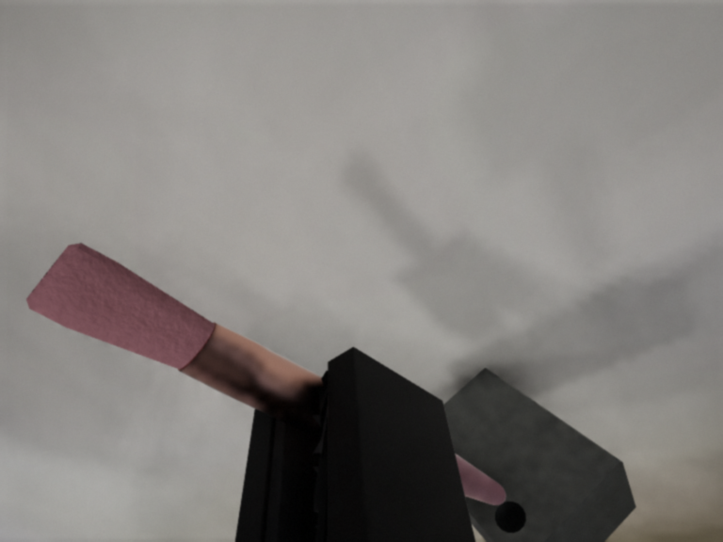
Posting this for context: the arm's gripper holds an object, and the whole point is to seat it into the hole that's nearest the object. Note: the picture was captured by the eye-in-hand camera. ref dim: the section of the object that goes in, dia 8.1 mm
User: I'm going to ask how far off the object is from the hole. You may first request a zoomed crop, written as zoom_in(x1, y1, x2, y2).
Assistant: zoom_in(440, 422, 560, 542)
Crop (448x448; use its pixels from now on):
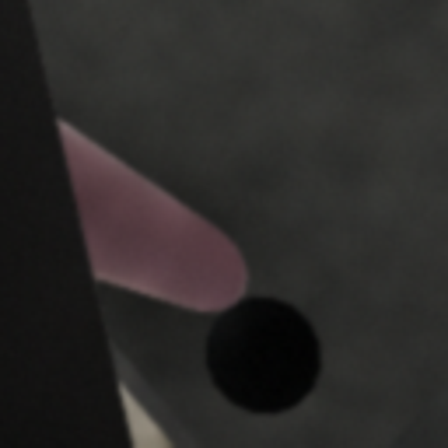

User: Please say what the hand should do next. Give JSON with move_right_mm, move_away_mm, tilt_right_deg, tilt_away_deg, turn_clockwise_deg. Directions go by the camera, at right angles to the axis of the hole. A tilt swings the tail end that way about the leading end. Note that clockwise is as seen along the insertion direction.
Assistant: {"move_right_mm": -0.5, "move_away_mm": 0.0, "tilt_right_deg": 18, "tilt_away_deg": 5, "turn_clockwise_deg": 0}

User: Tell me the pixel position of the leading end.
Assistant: (225, 278)

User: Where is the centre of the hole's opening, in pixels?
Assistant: (262, 354)

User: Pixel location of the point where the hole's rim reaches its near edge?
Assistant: (293, 407)

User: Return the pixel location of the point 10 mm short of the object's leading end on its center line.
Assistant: (153, 243)

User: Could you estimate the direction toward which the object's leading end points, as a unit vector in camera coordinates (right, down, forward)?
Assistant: [0.67, 0.52, 0.53]

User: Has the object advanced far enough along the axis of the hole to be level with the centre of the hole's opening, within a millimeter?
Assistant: no

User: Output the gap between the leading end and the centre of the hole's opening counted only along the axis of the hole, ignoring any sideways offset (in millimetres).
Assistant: 11.0

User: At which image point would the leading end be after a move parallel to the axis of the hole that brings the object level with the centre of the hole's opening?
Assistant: (267, 350)

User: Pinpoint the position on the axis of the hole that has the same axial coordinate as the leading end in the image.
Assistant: (220, 282)

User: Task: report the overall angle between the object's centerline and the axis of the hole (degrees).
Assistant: 19
